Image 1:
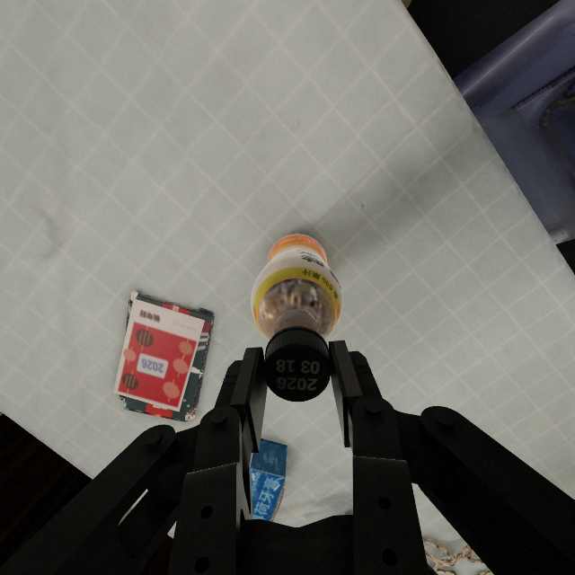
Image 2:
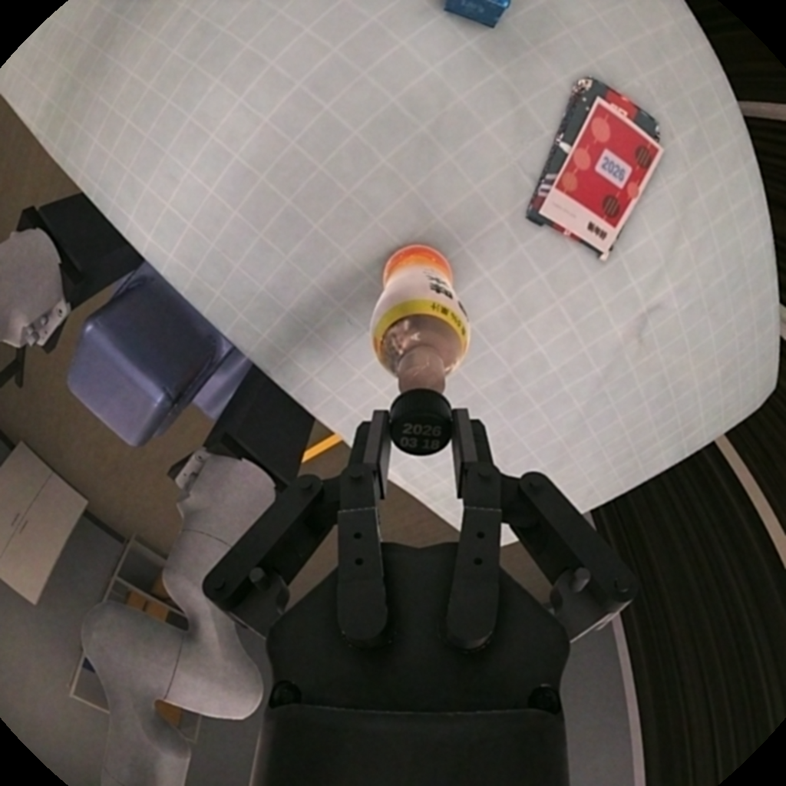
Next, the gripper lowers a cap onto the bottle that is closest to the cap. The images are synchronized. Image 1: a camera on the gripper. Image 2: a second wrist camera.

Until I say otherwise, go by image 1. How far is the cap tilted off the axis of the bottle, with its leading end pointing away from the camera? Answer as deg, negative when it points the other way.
-0.6
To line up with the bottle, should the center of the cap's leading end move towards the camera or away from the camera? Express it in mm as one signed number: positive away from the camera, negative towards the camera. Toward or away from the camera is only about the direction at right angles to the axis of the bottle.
3
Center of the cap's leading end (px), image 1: x=297, y=354
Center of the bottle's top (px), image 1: x=296, y=342
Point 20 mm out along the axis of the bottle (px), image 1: x=296, y=362
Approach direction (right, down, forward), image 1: [0.03, -0.30, 0.95]
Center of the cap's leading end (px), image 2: x=420, y=412
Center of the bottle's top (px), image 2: x=421, y=385
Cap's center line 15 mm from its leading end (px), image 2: x=421, y=433
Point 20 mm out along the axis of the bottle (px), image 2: x=422, y=409
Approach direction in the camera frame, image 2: [0.05, -0.60, 0.79]
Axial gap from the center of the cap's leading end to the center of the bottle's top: 18 mm
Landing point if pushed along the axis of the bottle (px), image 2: x=420, y=390
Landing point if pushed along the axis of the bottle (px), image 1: x=297, y=337
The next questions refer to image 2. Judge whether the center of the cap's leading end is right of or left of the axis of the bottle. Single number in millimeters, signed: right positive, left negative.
-1
